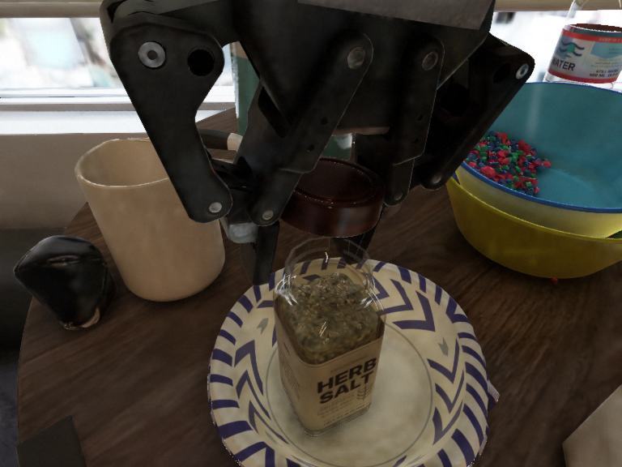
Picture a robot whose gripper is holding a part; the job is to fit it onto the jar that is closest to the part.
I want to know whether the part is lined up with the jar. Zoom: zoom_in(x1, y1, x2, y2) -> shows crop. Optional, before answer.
zoom_in(230, 130, 410, 310)
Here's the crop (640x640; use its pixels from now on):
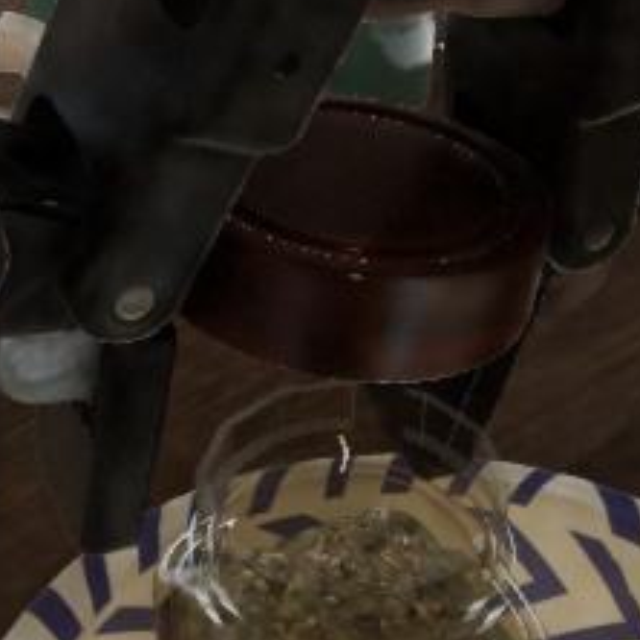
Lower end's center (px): (340, 273)
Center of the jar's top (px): (352, 478)
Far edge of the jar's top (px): (355, 378)
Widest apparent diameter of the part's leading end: 386 px
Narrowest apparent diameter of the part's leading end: 194 px
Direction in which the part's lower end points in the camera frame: [-0.12, 0.82, 0.56]
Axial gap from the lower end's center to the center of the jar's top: 24.3 mm
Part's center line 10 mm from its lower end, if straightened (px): (342, 196)
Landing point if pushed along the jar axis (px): (336, 436)
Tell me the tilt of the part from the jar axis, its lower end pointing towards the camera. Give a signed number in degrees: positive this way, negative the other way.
5
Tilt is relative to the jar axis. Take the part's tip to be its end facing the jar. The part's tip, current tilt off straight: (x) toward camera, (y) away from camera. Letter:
x
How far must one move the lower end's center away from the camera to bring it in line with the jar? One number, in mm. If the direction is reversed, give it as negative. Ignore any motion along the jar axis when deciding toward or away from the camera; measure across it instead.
-7.3
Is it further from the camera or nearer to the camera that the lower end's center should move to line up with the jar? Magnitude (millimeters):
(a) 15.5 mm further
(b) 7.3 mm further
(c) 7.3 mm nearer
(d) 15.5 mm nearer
c
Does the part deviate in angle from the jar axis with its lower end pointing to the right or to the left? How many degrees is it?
Left, 7 degrees
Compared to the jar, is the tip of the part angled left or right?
Left.
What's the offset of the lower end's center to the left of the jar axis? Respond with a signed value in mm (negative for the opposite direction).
2.1
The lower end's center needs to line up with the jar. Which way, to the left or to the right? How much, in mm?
Right, 2.1 mm
